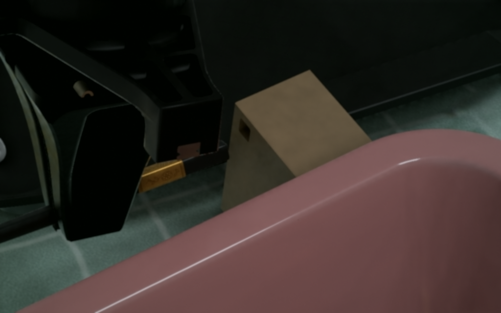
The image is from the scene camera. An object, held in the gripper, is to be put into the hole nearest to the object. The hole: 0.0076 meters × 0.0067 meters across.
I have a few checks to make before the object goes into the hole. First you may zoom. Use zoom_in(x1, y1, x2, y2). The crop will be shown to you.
zoom_in(160, 90, 270, 200)
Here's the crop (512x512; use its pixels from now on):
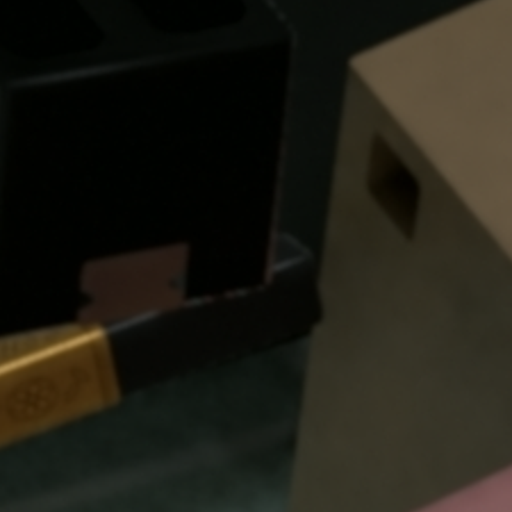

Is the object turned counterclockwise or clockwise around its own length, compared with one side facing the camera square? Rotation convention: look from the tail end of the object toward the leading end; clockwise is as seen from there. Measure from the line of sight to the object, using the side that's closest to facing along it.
clockwise

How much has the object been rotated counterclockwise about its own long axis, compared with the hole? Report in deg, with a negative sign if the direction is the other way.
29

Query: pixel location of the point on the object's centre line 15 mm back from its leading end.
[133, 341]

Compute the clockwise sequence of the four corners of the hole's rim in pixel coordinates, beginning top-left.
[374, 125], [422, 184], [412, 247], [364, 188]

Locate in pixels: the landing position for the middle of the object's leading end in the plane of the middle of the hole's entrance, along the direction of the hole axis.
[393, 236]

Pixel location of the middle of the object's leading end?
[308, 275]

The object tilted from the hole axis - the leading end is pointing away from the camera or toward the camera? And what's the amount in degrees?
toward, 6°

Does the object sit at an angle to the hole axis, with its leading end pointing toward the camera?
yes

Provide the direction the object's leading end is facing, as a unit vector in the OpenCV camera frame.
[0.89, -0.34, 0.31]

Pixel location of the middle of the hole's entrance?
[393, 186]

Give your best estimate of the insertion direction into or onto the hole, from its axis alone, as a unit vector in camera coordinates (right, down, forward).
[0.83, -0.38, 0.41]

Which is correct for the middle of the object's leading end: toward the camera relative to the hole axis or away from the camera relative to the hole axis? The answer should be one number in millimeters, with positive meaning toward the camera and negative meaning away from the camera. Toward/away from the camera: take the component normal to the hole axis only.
-3.8

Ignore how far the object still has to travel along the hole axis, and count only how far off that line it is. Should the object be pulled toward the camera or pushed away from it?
pulled

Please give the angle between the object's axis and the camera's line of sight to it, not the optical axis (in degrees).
73°

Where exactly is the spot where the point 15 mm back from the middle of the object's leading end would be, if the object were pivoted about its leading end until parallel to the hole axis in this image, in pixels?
[145, 350]

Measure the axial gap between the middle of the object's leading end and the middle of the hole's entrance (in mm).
8.0 mm

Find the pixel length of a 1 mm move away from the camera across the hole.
5.4
